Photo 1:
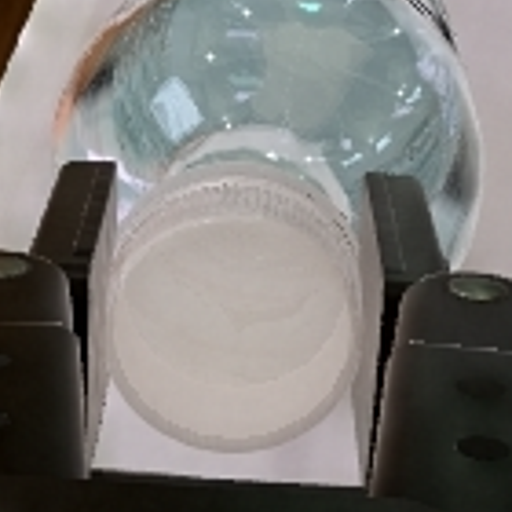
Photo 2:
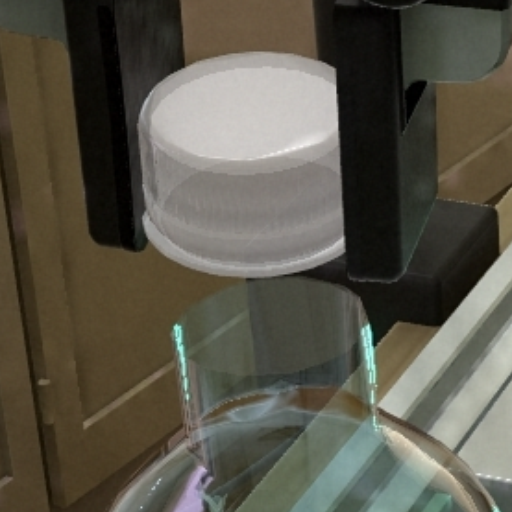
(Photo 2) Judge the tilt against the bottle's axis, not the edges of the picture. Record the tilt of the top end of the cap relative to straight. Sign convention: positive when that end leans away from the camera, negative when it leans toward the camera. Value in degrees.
-7°

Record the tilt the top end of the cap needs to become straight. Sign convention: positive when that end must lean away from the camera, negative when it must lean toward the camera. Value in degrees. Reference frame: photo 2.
7°

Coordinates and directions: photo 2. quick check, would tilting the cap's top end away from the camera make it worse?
no
